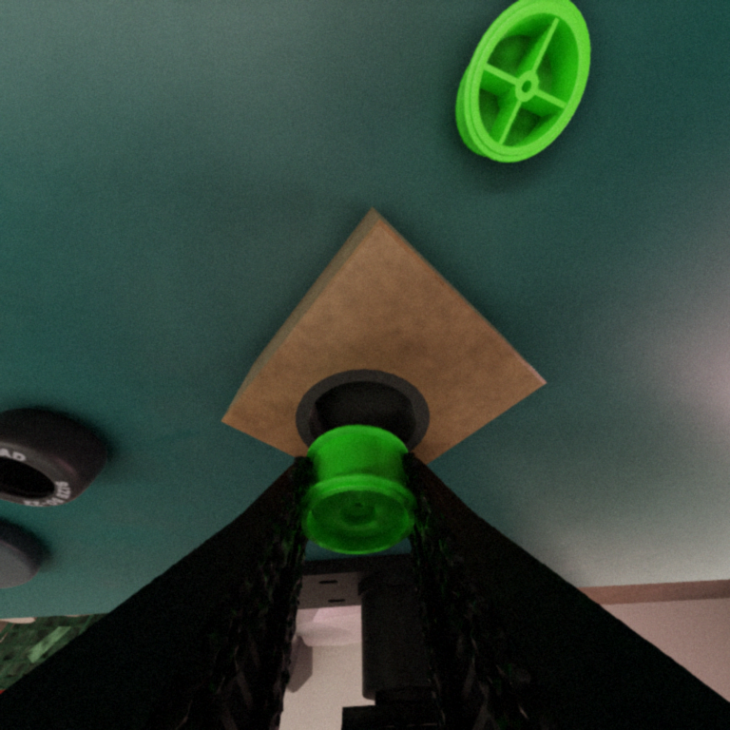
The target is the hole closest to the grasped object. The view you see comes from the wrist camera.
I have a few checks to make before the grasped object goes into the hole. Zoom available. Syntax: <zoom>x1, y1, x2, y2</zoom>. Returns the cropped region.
<zoom>210, 310, 460, 560</zoom>
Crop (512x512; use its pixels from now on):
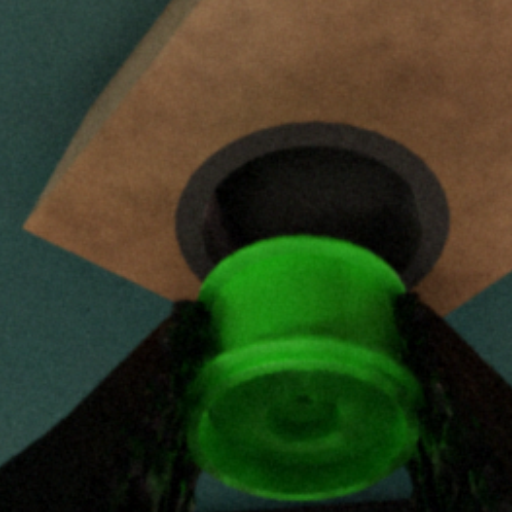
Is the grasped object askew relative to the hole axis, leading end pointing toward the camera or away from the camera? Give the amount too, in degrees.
Away, 3.9°
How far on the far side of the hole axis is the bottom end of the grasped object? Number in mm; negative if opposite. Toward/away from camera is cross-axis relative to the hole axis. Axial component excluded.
10.7
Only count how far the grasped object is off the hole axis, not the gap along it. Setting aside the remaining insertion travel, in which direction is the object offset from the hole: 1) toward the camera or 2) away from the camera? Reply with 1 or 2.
2
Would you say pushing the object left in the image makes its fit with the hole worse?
Yes
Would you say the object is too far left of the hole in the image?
Yes
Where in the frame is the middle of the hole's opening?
[313, 234]
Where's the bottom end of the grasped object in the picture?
[302, 308]
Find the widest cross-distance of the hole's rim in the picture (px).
222 px
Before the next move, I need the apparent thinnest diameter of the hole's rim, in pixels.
161 px
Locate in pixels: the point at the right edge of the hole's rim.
[423, 232]
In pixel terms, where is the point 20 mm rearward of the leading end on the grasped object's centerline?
[303, 424]
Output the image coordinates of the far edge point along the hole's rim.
[313, 306]
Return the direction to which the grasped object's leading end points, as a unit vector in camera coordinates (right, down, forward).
[-0.03, -0.49, 0.87]
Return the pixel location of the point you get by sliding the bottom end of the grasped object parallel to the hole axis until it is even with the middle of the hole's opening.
[302, 279]
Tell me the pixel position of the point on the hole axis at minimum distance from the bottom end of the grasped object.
[313, 263]
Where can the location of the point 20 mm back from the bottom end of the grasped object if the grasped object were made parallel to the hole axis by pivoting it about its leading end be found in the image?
[303, 430]
